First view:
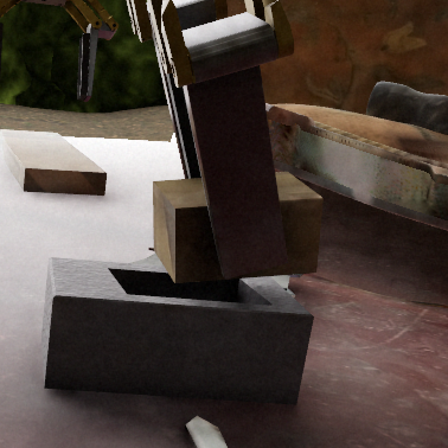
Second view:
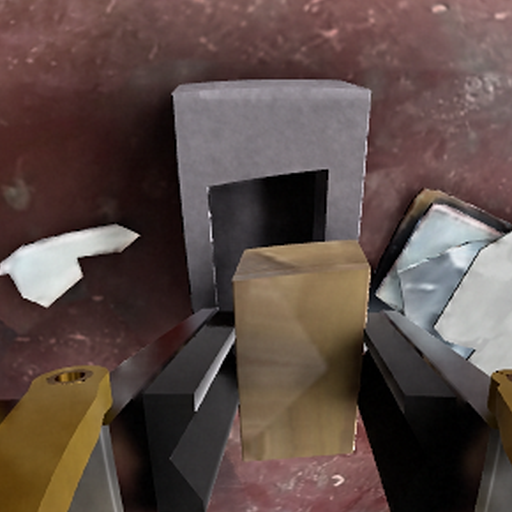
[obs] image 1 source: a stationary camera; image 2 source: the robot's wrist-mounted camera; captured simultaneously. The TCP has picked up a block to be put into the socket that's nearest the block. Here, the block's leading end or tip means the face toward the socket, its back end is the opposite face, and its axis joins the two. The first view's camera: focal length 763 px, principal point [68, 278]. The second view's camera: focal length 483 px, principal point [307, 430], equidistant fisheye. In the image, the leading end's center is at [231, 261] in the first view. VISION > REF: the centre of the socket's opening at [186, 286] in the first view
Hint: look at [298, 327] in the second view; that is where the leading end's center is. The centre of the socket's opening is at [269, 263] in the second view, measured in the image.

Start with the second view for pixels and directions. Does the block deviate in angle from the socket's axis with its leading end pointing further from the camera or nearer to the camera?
further
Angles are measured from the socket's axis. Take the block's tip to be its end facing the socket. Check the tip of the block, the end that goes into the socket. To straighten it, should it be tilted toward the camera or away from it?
Toward the camera
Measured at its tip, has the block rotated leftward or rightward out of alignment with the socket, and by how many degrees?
Rightward, 7°
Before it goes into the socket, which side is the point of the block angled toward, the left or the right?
It's angled toward the right.
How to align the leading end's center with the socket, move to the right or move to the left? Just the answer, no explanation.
left
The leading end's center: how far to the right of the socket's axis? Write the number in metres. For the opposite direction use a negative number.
0.0031
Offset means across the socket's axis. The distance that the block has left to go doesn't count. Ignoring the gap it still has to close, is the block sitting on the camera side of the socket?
No
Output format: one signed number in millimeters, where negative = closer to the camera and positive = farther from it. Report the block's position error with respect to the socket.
18.3
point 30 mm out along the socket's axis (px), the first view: [198, 204]
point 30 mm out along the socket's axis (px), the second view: [283, 318]
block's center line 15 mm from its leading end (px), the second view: [299, 350]
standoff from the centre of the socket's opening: 0.0087 m
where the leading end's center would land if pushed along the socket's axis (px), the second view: [294, 312]
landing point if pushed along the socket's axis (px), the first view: [227, 283]
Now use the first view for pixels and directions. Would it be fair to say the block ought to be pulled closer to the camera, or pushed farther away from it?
pulled
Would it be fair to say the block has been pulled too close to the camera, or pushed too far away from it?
pushed
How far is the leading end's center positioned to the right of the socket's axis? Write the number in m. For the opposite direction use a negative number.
0.0144
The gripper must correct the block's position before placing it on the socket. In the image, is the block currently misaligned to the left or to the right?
To the right
